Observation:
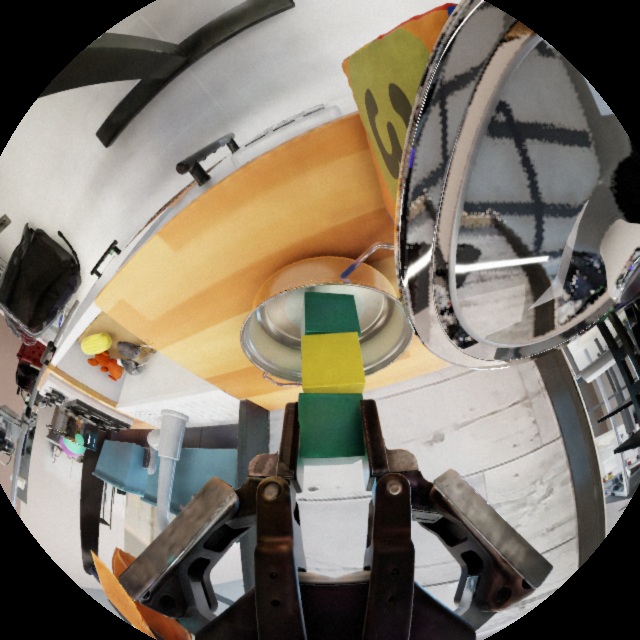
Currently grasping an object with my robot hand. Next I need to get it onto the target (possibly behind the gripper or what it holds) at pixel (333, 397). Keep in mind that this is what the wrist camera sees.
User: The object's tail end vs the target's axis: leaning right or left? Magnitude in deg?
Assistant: Left, 0.3 degrees
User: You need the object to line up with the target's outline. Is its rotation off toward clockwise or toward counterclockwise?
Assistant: It's off toward clockwise.
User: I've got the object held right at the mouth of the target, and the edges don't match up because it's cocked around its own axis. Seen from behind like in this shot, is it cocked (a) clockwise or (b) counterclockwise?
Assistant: a
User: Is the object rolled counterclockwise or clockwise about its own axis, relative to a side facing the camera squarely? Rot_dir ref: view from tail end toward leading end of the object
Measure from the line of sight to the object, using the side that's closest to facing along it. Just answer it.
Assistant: Clockwise
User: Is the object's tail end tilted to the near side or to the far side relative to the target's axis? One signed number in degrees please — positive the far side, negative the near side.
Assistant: -0.8
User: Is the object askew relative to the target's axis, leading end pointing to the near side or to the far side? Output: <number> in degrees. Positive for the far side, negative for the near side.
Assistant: 0.8
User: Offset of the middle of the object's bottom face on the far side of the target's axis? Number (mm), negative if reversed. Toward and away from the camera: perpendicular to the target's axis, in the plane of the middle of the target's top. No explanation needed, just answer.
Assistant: 0
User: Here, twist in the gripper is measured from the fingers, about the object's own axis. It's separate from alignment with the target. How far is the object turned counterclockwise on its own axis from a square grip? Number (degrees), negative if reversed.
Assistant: -10.6
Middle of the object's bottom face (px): (326, 404)
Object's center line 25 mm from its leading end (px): (329, 453)
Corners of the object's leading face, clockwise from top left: (298, 392), (362, 392), (348, 413), (295, 413)
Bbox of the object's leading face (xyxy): [295, 392, 362, 413]
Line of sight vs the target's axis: 68.8 degrees
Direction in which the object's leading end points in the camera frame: [-0.04, -0.76, 0.64]
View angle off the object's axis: 69.4 degrees
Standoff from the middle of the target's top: 3 mm
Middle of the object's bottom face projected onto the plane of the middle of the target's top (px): (326, 398)
